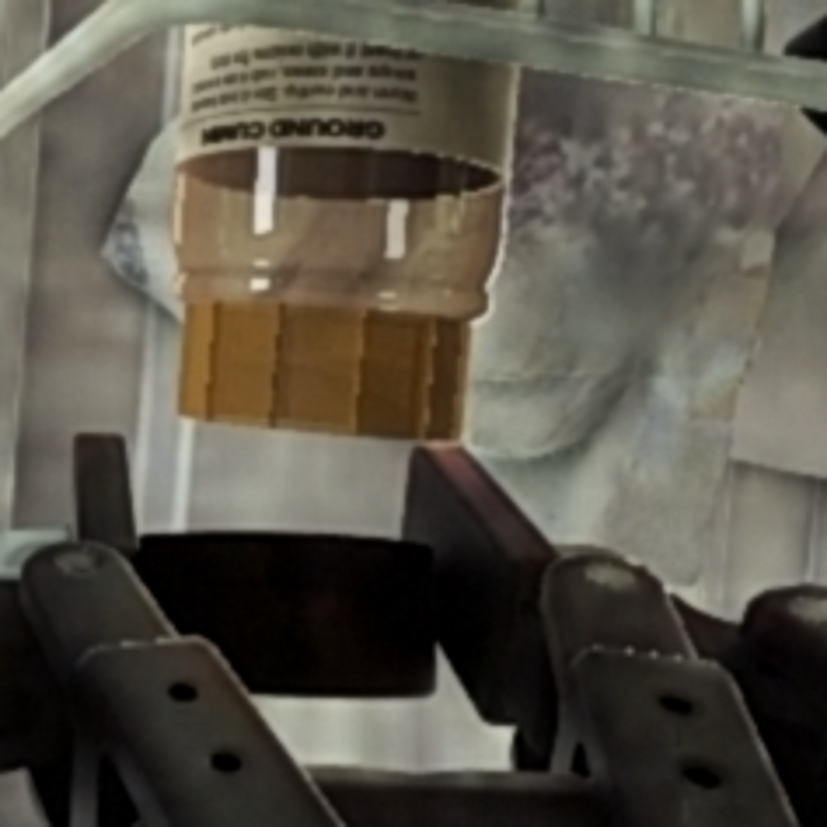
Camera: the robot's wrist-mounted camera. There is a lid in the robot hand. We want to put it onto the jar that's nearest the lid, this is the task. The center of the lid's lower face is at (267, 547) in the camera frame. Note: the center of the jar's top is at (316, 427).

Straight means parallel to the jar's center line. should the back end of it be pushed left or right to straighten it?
left
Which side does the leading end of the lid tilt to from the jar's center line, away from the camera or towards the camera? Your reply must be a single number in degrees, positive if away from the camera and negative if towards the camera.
13
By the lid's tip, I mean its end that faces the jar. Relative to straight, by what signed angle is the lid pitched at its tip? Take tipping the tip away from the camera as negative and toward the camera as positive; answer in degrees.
-13°
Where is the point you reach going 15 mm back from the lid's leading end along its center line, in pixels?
(267, 656)
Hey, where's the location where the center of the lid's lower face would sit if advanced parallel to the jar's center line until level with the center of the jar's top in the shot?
(277, 424)
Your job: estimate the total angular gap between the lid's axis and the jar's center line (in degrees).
14°
